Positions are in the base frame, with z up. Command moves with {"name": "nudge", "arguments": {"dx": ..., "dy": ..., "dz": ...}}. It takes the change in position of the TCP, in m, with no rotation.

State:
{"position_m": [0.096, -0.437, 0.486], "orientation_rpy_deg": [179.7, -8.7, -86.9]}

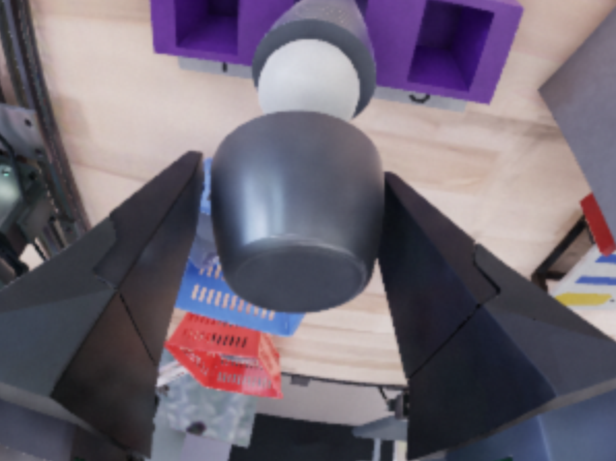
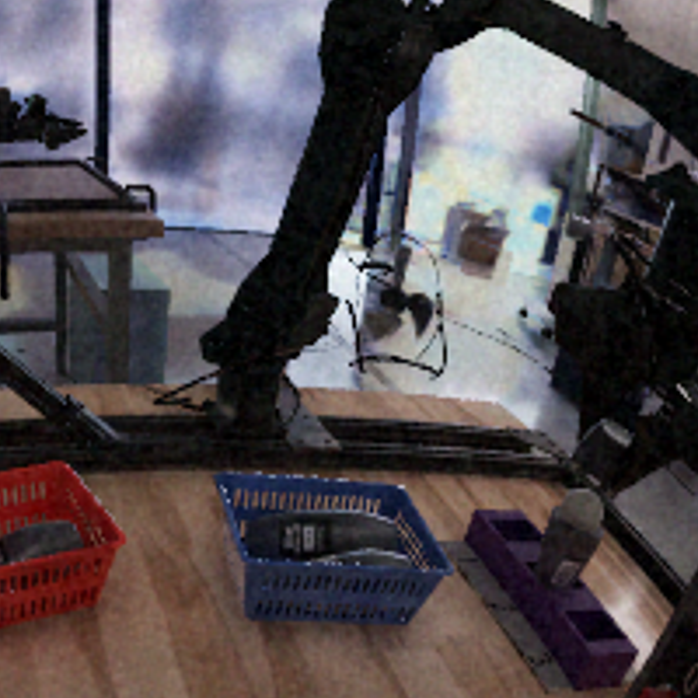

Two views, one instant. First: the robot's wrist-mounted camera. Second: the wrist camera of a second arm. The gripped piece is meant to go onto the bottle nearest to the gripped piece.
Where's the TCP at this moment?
[0.096, -0.437, 0.486]
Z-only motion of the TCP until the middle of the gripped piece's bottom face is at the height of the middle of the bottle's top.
{"name": "nudge", "arguments": {"dx": 0.000, "dy": 0.000, "dz": -0.023}}
